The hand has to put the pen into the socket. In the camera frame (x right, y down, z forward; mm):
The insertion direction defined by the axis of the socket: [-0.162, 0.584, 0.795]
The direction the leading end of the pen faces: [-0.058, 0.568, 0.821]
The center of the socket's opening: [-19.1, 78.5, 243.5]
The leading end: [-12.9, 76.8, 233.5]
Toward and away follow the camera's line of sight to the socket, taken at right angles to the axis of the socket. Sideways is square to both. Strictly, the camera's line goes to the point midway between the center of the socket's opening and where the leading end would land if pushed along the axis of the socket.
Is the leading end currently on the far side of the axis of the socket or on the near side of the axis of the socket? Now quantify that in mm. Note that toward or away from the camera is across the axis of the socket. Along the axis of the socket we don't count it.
Near side, 3 mm

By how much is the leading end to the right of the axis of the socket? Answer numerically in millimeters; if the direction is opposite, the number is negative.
+6

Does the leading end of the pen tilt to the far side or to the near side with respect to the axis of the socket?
Far side

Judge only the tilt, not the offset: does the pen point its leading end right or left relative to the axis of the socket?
Right
